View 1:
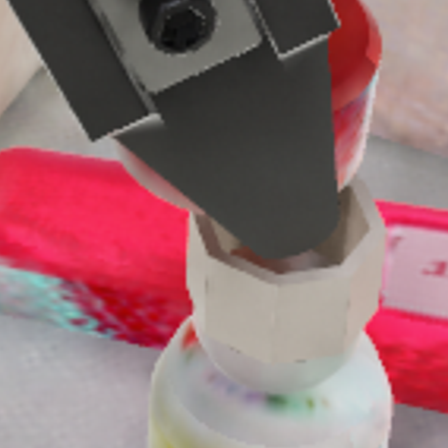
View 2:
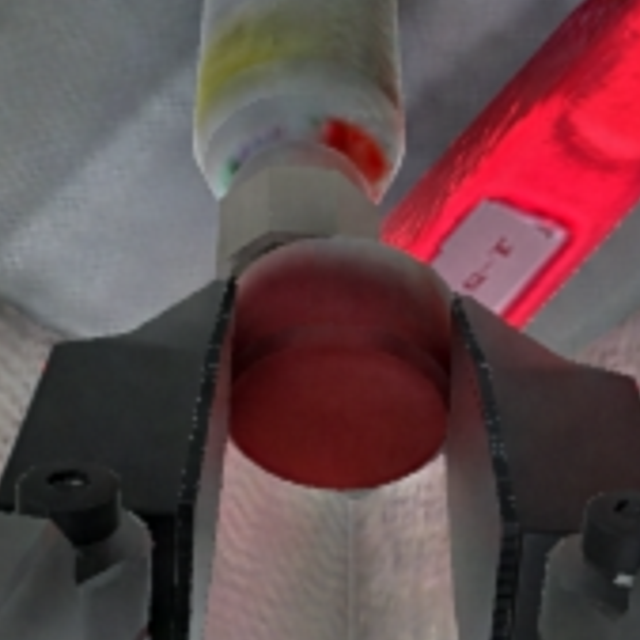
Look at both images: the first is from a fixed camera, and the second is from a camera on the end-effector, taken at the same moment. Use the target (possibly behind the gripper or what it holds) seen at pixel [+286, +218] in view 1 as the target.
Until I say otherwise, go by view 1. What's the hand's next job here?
Swing the grasped cap's back end 4° away from the viewer, pivoting on its leading end. Shift the grasped cap 5.1 mm to the right and 2.9 mm toward the viewer. Then push it straight on.
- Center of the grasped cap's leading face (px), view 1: (236, 132)
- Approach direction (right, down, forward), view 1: [0.02, 0.78, 0.62]
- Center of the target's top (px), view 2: (297, 292)
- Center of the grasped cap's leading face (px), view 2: (344, 318)
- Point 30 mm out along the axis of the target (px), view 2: (295, 530)
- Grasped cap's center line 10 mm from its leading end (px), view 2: (337, 395)
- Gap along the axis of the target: 7.2 mm
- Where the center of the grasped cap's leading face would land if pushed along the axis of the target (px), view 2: (343, 267)
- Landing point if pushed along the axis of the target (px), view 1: (232, 192)

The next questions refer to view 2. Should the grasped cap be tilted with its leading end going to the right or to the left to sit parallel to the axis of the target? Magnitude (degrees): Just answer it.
4° left
